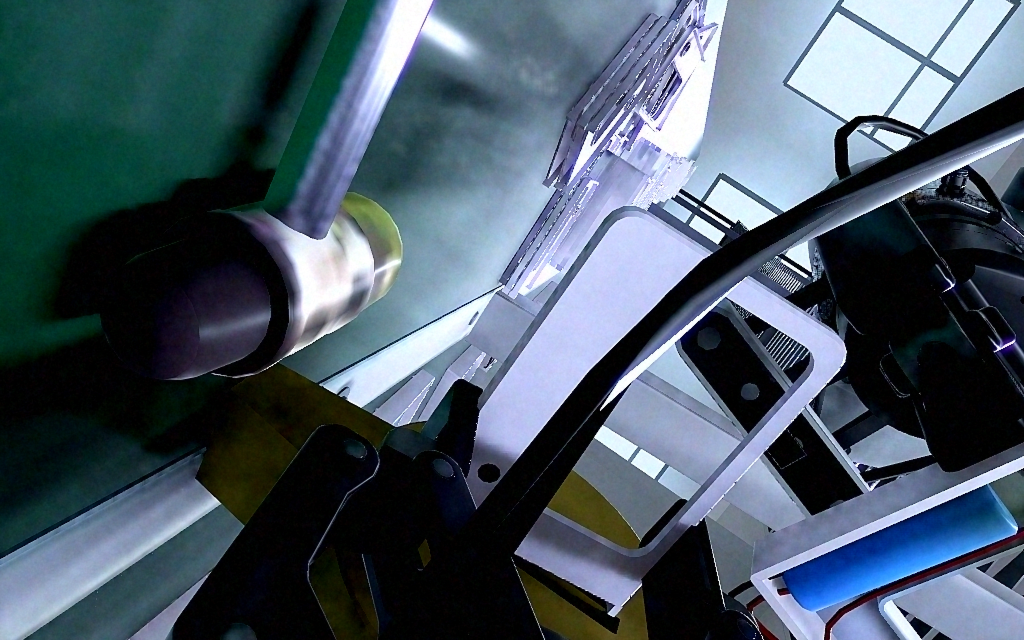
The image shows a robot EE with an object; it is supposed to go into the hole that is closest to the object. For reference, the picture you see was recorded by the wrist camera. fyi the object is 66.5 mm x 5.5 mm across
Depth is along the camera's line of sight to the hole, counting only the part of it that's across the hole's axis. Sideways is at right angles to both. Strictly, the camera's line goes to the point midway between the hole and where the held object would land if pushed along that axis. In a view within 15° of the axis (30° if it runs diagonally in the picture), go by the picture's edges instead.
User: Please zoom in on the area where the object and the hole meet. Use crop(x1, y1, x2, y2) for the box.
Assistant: crop(270, 130, 780, 640)
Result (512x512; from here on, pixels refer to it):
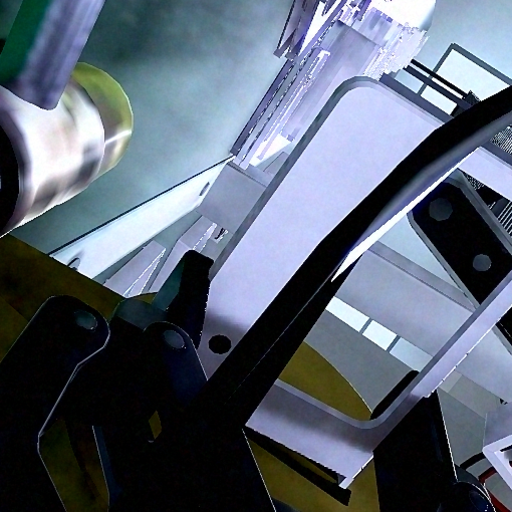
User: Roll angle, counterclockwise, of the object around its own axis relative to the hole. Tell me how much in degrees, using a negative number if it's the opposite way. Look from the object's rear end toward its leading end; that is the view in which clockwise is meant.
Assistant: 16
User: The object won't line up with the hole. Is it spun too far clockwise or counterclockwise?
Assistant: It's spun 16° too far counterclockwise.
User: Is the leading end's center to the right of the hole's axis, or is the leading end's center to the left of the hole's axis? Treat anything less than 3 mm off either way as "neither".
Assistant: neither
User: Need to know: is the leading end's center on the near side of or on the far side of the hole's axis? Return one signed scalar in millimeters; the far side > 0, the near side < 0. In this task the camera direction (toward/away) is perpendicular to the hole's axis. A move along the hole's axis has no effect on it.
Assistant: -4.9
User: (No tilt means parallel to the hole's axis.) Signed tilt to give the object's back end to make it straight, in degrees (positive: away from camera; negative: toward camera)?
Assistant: -5°
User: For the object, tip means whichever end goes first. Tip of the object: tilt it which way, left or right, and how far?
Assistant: 2° to the right
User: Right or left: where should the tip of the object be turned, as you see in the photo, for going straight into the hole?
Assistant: right
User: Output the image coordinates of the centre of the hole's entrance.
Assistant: (248, 428)
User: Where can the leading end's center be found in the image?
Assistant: (243, 430)
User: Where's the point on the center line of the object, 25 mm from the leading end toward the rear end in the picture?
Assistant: (294, 367)
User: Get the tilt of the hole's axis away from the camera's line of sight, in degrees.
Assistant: 50
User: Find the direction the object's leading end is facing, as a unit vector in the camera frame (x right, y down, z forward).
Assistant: [-0.53, 0.77, 0.37]
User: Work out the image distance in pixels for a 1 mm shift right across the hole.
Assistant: 3.7
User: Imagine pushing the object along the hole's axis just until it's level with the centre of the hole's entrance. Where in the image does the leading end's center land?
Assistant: (239, 436)
